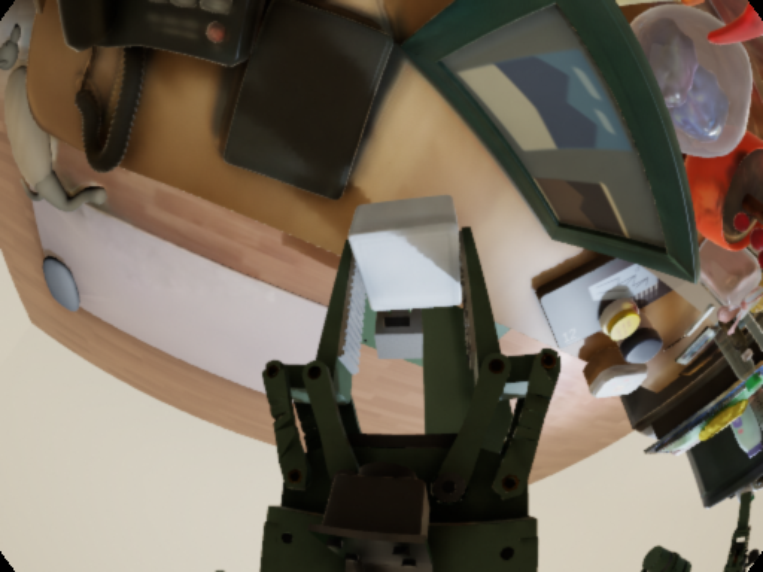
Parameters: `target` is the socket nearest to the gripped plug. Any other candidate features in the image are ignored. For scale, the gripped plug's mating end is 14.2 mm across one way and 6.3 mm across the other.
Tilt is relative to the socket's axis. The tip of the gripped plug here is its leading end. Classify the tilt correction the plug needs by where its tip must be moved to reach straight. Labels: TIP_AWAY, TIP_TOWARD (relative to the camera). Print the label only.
TIP_TOWARD
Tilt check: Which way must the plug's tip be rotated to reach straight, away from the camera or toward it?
The tip must be rotated 4° toward the camera.
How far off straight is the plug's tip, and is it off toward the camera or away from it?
4°, away from the camera
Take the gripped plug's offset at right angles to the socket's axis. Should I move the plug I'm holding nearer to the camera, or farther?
I should move it nearer.
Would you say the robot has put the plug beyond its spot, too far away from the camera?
Yes
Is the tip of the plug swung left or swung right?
It's swung right.
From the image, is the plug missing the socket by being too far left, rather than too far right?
No
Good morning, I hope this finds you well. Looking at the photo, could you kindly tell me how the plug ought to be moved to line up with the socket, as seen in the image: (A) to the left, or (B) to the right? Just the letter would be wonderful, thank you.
A
